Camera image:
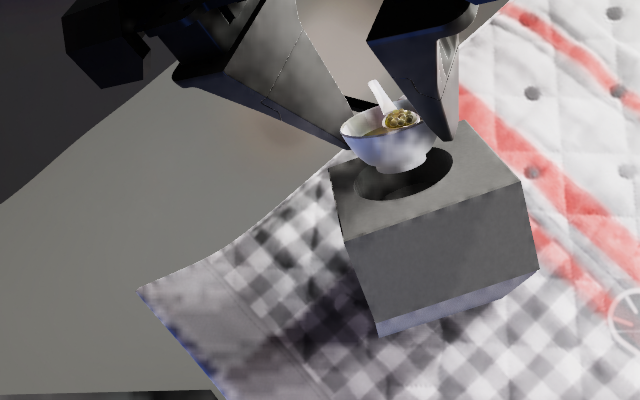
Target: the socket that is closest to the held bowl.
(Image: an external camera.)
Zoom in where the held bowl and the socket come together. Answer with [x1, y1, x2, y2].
[360, 60, 540, 240]
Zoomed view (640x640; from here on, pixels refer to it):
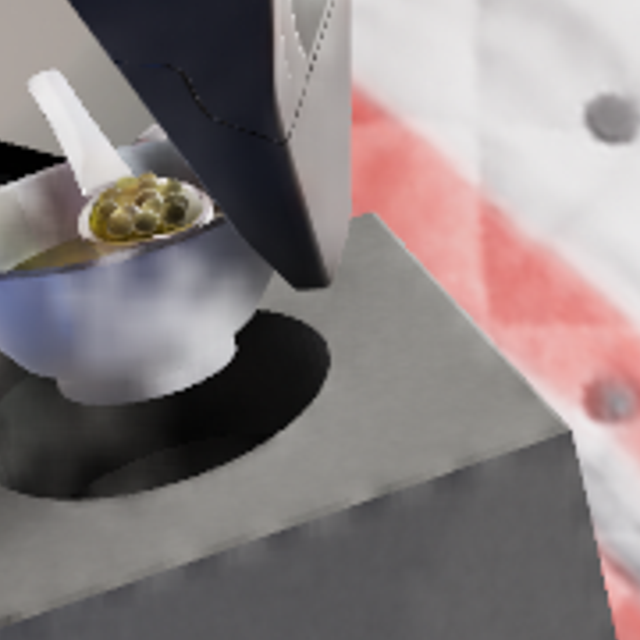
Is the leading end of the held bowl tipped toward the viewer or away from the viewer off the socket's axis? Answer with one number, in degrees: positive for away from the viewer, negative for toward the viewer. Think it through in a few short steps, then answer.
Leading end at (146, 365)
20 mm back along its center line: (105, 202)
If it were straight, that would be at (97, 210)
The difference has a component of 5.7 px away from the viewer
At about 3.3 px/mm, that's 5.7 / 3.3 = 1.7 mm
Its tail end leans asin(1.7 / 20) = 5° that way, so its leading end points toward the viewer
Final answer: -5
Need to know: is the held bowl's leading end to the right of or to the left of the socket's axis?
Right
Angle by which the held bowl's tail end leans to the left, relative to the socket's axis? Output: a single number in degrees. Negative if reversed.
-3
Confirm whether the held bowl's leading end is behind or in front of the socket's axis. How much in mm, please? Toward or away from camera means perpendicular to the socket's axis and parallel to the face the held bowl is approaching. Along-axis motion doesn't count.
Behind, 2.3 mm
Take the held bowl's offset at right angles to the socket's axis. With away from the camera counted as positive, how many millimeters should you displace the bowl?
-2.3 mm
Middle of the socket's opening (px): (149, 399)
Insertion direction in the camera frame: [0.33, 0.83, 0.45]
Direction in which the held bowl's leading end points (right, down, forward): [0.28, 0.88, 0.38]
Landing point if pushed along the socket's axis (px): (153, 388)
